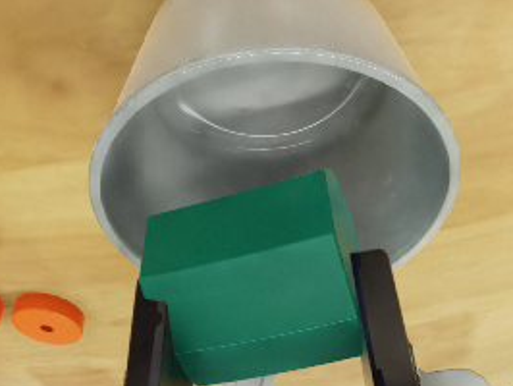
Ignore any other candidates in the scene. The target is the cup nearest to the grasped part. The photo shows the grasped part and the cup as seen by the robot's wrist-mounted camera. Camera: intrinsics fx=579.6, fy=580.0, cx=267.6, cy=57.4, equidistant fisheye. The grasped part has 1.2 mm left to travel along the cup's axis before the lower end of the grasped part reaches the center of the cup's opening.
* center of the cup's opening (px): (277, 207)
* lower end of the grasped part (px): (262, 212)
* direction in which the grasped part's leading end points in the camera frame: [-0.05, -0.55, 0.83]
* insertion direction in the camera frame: [-0.04, -0.56, 0.83]
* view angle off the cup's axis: 49°
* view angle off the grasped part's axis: 49°
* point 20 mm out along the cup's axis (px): (282, 279)
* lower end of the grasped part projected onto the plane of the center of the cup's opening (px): (262, 208)
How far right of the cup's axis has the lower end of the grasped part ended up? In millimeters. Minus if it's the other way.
-3.3
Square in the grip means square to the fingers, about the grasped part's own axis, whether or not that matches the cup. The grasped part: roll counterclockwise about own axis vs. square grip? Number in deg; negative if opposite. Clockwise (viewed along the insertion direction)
13
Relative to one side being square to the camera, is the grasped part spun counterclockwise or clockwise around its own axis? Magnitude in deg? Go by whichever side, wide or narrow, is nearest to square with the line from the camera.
counterclockwise, 18°
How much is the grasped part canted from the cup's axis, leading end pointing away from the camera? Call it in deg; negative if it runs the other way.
0
